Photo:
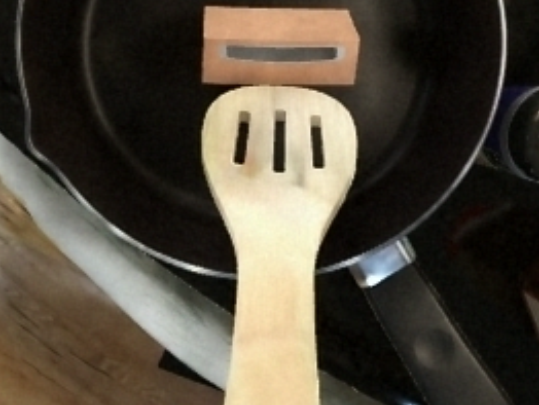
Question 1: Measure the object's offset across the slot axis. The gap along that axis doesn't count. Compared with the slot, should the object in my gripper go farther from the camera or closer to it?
It should go closer to the camera.
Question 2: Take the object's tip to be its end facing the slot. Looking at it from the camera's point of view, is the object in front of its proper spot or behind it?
behind
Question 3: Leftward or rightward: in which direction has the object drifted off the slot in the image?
Leftward
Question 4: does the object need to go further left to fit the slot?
no
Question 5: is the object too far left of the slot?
yes
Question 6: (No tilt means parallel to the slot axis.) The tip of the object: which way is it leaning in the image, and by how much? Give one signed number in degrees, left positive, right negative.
-4°
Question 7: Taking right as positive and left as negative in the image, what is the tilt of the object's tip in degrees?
4°
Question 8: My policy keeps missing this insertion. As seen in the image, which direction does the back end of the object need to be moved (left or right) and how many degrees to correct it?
Right, 4 degrees
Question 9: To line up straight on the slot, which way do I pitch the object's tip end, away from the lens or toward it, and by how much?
Toward the lens, 6°
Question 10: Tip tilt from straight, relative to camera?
6° away from the camera.
